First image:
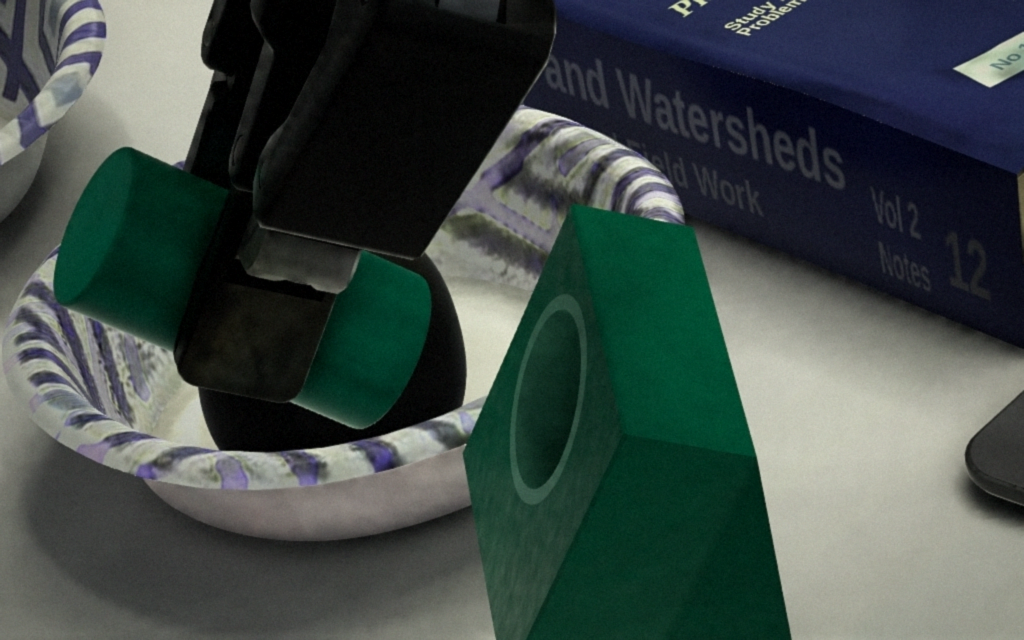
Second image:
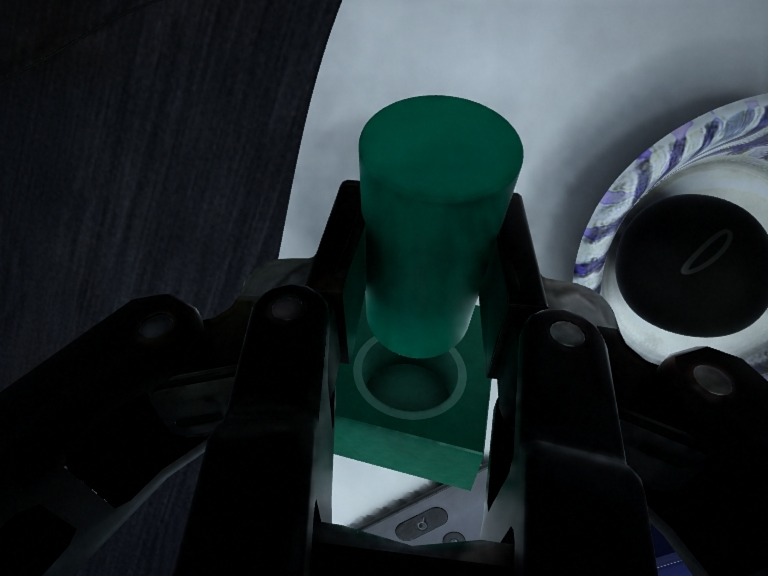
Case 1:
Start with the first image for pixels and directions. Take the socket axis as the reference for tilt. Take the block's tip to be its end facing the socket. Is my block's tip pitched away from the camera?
Yes.
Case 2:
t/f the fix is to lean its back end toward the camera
false
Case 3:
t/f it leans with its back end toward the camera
true
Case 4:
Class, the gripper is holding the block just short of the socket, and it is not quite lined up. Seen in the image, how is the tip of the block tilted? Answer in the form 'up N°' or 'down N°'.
down 12°
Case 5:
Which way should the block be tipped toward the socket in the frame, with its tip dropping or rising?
rising
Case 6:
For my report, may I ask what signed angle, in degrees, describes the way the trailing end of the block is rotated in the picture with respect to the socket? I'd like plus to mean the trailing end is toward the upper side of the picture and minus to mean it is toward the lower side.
+12°
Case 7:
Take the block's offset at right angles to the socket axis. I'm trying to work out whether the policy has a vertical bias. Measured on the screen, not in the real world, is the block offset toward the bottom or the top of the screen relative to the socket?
Top
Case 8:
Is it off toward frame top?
Yes
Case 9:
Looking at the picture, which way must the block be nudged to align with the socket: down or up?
Down
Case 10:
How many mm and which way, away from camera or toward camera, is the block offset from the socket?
1.5 mm toward the camera.
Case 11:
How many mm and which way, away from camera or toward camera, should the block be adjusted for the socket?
1.5 mm away from the camera.
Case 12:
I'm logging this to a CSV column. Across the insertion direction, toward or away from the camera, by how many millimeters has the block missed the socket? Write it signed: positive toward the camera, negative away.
1.5
